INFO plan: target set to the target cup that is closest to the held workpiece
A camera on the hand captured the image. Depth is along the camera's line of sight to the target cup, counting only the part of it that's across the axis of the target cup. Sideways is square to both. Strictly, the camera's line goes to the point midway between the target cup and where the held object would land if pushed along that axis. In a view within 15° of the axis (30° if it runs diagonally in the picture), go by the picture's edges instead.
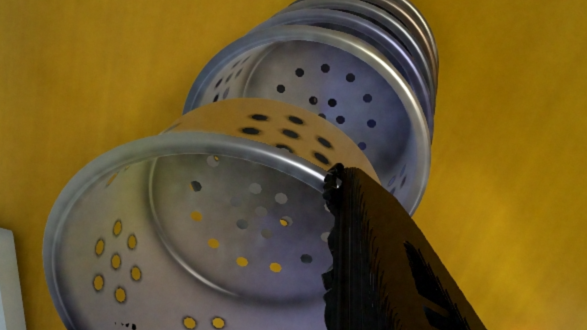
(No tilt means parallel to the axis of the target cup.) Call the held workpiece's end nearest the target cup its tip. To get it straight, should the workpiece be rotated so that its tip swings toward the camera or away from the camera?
Away from the camera

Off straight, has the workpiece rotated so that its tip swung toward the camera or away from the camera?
Toward the camera

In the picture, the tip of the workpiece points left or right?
left

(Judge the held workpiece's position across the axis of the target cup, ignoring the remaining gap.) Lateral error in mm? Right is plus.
-1 mm

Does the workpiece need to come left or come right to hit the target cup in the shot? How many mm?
Right, 1 mm

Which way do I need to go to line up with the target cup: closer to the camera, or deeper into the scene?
Closer to the camera.
